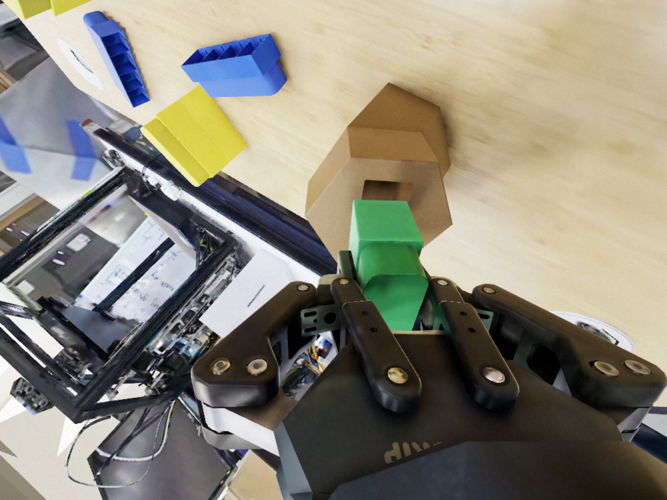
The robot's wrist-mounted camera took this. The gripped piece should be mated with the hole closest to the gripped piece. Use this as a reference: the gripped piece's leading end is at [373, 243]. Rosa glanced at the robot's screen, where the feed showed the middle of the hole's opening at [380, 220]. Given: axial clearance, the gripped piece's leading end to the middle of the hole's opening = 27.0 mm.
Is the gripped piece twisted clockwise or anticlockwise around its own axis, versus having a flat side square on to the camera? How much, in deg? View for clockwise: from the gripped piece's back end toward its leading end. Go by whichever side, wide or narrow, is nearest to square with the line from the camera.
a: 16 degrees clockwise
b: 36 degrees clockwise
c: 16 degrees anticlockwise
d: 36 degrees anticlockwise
a

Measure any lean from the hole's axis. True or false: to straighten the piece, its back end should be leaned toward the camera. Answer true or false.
false

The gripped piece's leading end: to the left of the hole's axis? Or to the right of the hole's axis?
Left

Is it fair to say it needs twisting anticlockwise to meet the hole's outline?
No

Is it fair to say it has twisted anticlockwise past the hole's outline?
Yes

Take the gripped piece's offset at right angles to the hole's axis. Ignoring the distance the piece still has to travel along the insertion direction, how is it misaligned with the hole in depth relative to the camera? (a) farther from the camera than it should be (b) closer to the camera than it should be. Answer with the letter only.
b

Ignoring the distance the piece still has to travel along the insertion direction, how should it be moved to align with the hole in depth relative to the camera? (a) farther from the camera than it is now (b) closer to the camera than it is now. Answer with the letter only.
a

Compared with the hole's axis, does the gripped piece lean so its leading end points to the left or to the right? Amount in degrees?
1 degree left
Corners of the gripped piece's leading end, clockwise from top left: [353, 199], [407, 200], [389, 277], [345, 277]
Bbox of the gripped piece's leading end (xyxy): [345, 199, 407, 277]
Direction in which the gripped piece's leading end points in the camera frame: [-0.01, -0.64, 0.77]
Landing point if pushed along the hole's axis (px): [369, 217]
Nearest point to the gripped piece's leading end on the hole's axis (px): [385, 246]
